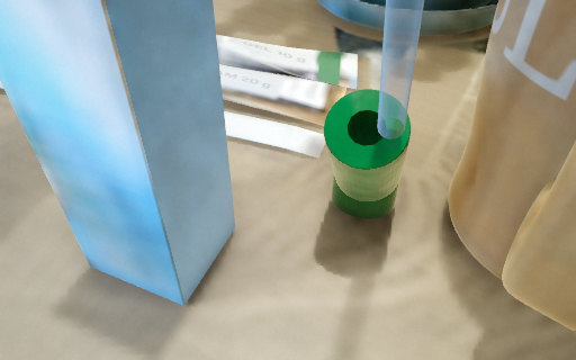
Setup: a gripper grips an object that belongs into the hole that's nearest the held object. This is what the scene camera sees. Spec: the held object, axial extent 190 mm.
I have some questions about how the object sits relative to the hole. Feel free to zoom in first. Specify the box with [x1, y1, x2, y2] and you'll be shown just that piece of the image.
[300, 40, 460, 200]
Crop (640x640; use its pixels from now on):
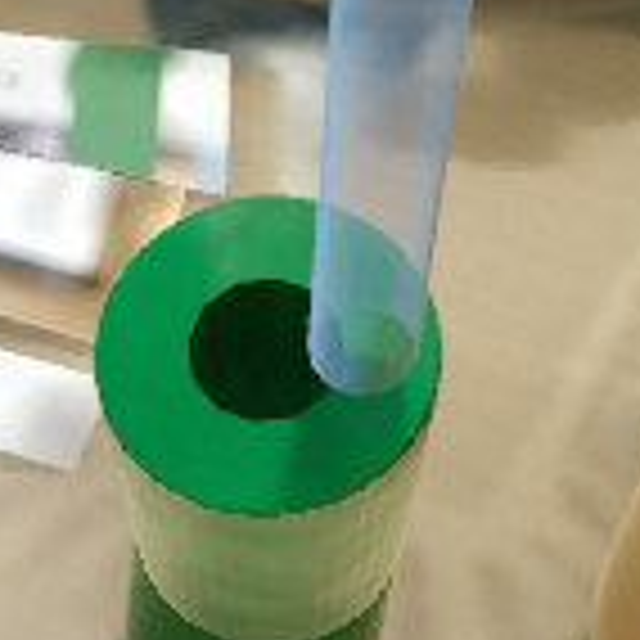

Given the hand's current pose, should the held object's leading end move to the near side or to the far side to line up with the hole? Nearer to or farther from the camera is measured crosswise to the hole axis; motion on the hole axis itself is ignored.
far side

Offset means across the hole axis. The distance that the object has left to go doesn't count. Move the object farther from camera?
Yes

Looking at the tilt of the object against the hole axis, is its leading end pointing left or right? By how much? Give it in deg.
1 degree left

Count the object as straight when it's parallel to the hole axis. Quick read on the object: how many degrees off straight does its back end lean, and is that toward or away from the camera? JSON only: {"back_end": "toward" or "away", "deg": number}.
{"back_end": "away", "deg": 14}

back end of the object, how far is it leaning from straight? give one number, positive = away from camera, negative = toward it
+14°

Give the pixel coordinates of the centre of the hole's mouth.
[265, 349]

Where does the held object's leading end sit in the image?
[362, 351]

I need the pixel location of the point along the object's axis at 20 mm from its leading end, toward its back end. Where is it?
[382, 168]

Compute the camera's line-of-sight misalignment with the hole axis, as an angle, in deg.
22

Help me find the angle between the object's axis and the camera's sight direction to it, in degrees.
36

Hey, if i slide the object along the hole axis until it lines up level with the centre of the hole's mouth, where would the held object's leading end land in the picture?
[360, 370]
